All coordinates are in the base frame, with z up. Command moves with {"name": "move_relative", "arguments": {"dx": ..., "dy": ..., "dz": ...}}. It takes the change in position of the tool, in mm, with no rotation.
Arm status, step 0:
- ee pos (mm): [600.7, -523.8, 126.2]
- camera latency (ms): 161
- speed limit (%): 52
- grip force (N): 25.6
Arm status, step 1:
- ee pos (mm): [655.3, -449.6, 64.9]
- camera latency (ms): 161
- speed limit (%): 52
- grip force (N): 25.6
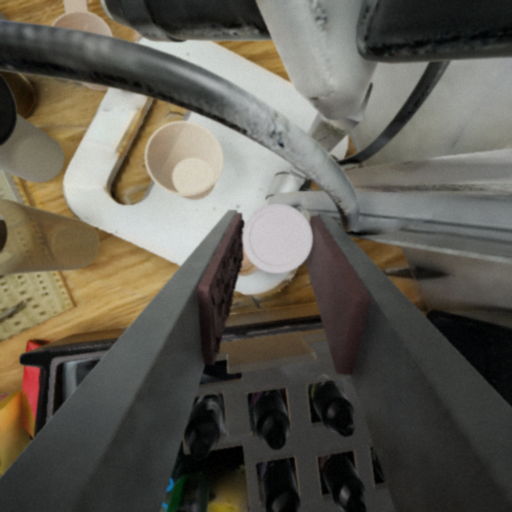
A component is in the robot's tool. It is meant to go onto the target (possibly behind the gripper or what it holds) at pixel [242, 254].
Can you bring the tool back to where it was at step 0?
{"name": "move_relative", "arguments": {"dx": -54.6, "dy": -74.2, "dz": 61.3}}
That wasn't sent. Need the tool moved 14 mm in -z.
{"name": "move_relative", "arguments": {"dx": 0.0, "dy": 0.0, "dz": -14.0}}
